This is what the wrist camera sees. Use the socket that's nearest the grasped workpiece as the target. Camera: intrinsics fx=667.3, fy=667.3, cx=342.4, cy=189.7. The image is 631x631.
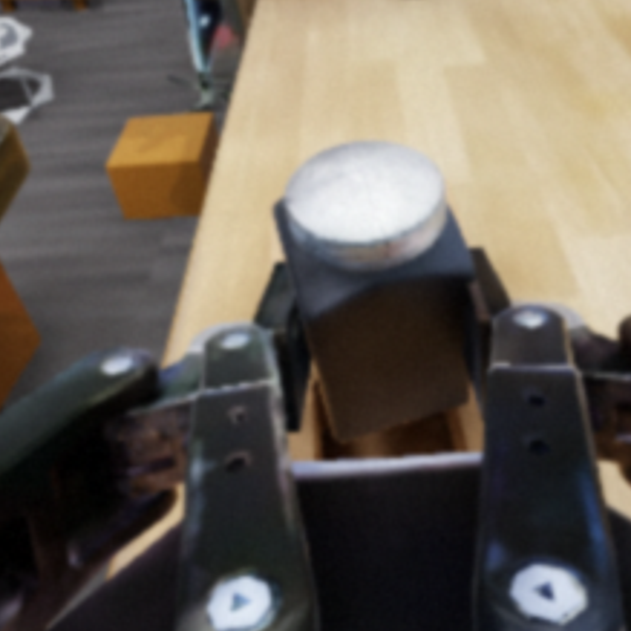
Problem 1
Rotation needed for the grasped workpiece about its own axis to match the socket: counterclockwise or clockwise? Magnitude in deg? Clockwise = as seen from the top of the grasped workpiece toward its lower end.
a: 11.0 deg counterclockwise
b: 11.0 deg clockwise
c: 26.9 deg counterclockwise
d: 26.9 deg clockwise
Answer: b

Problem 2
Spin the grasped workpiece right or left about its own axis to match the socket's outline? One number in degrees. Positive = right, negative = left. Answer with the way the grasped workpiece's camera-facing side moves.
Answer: -11.0

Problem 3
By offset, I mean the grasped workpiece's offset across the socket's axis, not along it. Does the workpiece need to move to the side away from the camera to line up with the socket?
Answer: No

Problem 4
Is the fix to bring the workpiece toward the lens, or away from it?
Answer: Toward the lens, 17.9 mm.

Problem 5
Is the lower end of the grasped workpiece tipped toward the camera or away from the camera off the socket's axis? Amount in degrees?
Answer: 7.8 deg away

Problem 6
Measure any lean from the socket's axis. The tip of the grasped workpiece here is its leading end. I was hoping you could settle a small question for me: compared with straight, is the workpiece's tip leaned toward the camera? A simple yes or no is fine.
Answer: No

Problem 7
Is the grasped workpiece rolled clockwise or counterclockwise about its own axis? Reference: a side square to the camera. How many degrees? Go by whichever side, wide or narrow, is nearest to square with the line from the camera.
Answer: 13.5 deg counterclockwise

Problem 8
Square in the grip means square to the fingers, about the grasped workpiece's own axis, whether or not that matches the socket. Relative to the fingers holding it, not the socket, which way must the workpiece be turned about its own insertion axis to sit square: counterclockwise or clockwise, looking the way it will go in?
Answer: Clockwise

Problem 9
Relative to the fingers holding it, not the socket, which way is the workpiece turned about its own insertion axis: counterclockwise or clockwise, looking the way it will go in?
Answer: Counterclockwise
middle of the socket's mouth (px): (387, 432)
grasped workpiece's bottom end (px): (383, 364)
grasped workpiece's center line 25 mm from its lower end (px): (378, 308)
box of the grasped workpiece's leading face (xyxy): [303, 294, 473, 447]
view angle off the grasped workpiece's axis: 30.6 deg
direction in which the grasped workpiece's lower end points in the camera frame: [0.09, 0.71, 0.70]
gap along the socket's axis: 0.35 cm
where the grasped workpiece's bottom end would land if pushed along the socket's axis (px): (384, 372)
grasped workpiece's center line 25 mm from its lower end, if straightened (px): (378, 297)
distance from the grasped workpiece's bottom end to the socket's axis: 1.79 cm
